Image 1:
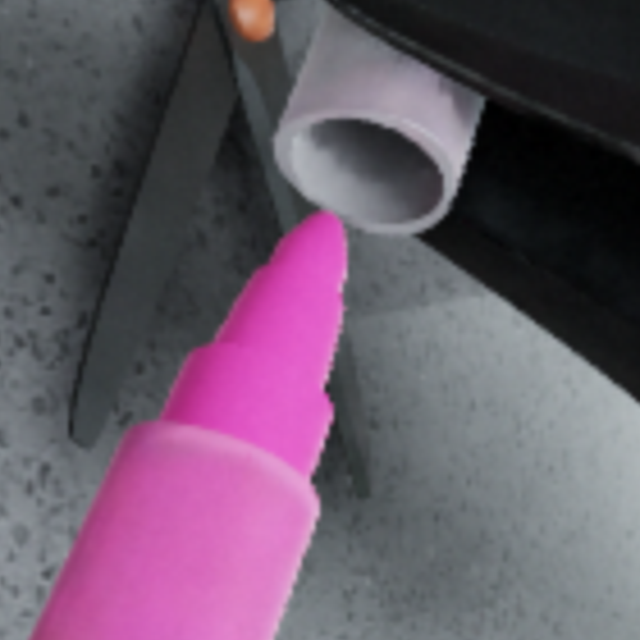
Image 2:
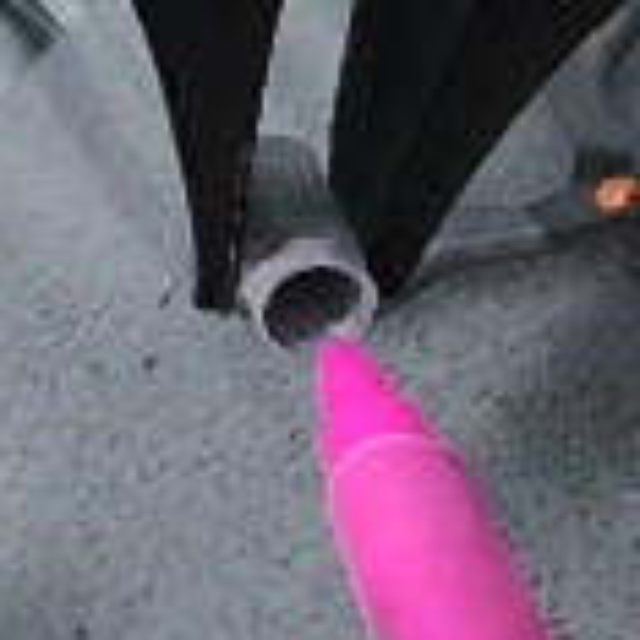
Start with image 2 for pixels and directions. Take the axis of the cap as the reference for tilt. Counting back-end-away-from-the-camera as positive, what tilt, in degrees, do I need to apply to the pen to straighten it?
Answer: -2 degrees
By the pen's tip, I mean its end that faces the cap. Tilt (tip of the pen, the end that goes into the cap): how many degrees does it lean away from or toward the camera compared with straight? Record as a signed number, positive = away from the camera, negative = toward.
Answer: -2°
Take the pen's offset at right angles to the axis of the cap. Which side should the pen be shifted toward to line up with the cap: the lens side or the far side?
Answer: the lens side
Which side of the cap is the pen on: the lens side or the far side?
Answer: the far side
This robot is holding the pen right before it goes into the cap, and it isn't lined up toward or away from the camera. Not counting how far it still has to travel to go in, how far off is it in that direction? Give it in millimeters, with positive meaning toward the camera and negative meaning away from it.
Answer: -2 mm
